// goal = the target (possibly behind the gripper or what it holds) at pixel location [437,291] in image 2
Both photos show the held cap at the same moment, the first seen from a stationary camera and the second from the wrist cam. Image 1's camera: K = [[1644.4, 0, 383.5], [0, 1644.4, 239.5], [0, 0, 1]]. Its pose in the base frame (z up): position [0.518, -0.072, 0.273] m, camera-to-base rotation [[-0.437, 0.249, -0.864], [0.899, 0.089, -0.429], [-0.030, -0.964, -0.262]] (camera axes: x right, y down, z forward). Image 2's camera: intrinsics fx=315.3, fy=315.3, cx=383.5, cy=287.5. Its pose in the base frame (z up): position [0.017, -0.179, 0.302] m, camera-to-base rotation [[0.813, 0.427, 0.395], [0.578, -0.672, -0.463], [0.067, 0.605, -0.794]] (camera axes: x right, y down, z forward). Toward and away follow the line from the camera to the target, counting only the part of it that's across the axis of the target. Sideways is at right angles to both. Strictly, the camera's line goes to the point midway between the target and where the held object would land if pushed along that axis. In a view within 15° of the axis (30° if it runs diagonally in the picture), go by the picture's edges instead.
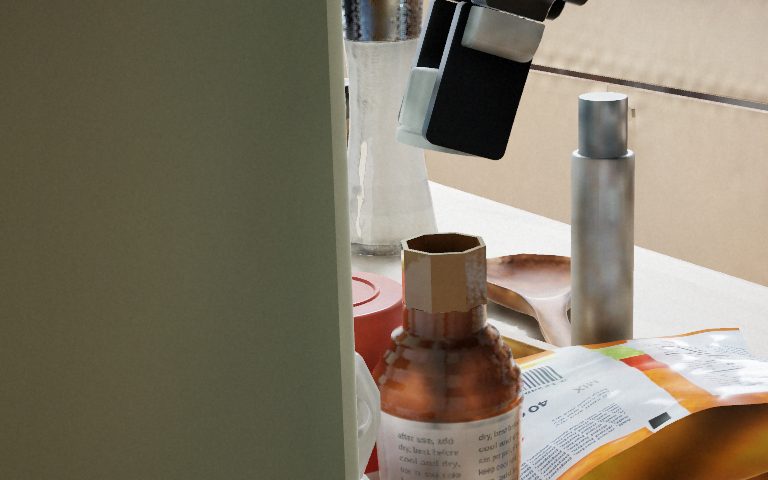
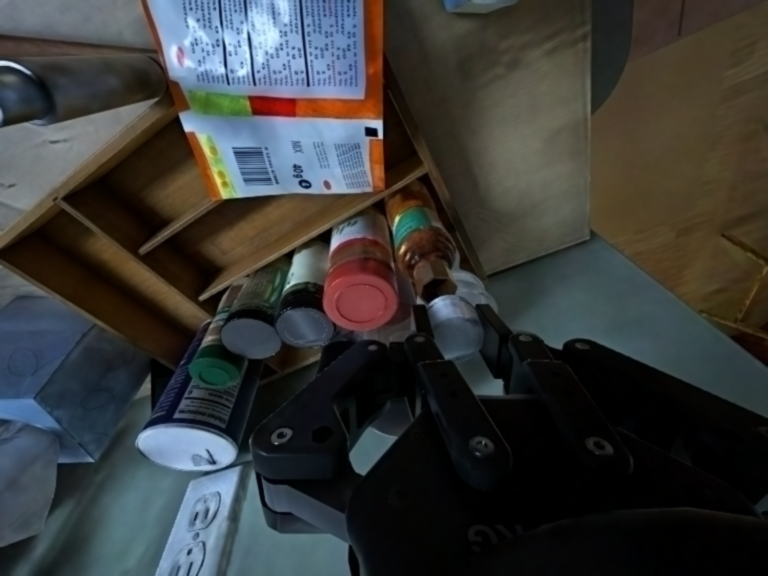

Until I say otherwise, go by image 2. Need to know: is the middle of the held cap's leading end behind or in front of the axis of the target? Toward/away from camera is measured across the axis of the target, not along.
In front
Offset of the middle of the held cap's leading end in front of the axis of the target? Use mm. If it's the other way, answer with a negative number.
+1.8
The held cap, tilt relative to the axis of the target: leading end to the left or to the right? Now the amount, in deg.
0°
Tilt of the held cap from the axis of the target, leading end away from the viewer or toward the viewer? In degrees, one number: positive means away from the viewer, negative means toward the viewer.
+12
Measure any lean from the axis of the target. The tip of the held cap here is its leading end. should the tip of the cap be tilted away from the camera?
no
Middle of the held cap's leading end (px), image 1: [448, 148]
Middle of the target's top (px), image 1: [443, 243]
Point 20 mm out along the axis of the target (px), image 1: [441, 172]
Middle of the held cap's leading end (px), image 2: [448, 318]
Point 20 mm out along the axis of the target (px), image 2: [445, 313]
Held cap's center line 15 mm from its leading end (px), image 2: [454, 334]
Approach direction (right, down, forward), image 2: [-0.07, -0.60, 0.79]
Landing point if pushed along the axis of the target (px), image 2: [438, 289]
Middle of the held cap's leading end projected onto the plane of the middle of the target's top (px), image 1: [450, 242]
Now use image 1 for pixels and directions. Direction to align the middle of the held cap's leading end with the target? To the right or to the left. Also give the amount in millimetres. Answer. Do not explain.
2.1 mm left
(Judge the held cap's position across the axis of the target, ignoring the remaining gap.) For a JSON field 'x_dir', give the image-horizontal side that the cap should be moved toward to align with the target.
left
